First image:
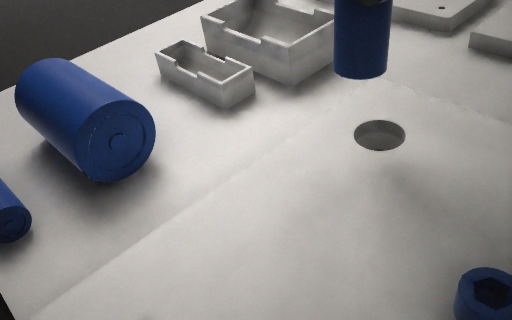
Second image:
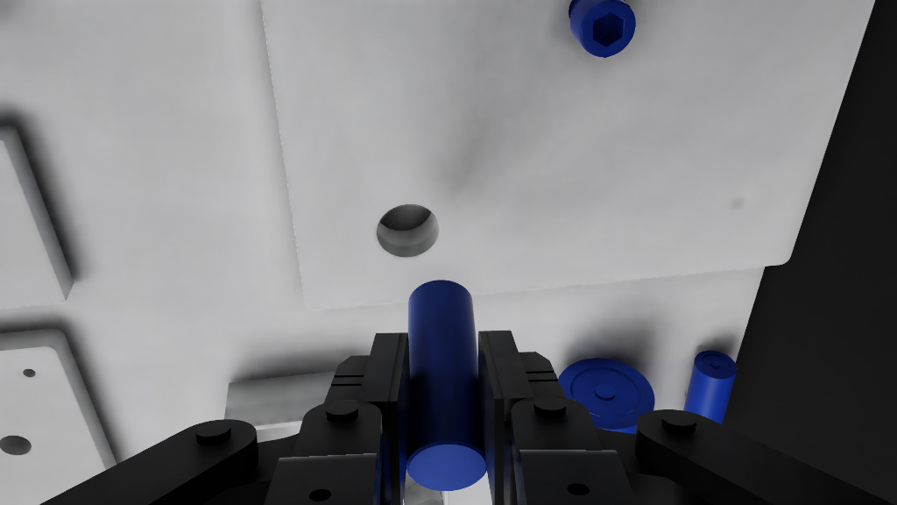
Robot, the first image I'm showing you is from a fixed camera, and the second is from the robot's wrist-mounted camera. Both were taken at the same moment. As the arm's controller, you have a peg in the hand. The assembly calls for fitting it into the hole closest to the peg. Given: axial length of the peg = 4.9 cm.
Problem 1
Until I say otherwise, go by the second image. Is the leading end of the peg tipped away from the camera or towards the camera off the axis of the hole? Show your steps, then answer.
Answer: If it were straight, the peg would be seen about 40° from end-on
It's seen about 42° from end-on
Its tail end leans 42 - 40 = 2° away from the camera, so its leading end points towards the camera
So: towards
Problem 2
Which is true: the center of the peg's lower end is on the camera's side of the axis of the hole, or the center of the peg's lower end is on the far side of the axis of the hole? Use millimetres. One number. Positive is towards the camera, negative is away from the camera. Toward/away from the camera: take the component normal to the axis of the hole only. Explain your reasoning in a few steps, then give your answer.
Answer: The second image: leading end at (440, 303), hole at (408, 231)
The first image: leading end at (359, 69), hole at (379, 134)
Let g be the gap along the axis, d the offset away from the second image's camera, and s the offset to the right in the second image
s ≈ 4.3 mm
In the second image it looks 19.2 mm out along the axis: 0.56 g + 0.83 d - 0.02 s = 19.2
In the first image it looks 19.8 mm out along the axis: 0.79 g + 0.26 d - 0.55 s = 19.8
Solving: g = 26.2 mm, d = 5.5 mm
So: -5.5
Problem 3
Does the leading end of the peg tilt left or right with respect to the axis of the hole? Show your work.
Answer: Leading end at (440, 303)
30 mm back along its center line: (444, 395)
If it were straight, that would be at (459, 389)
The difference has a component of 16.4 px left
At about 4.59 px/mm, that's 16.4 / 4.59 = 3.6 mm
Its tail end leans asin(3.6 / 30) = 7° that way, so its leading end points right
So: right
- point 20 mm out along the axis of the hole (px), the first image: (382, 84)
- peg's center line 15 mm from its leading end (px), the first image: (362, 21)
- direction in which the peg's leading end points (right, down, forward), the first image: [0.08, 0.83, 0.56]
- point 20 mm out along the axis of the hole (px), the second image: (416, 274)
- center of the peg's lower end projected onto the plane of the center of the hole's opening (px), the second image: (427, 244)
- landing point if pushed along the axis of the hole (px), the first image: (358, 136)
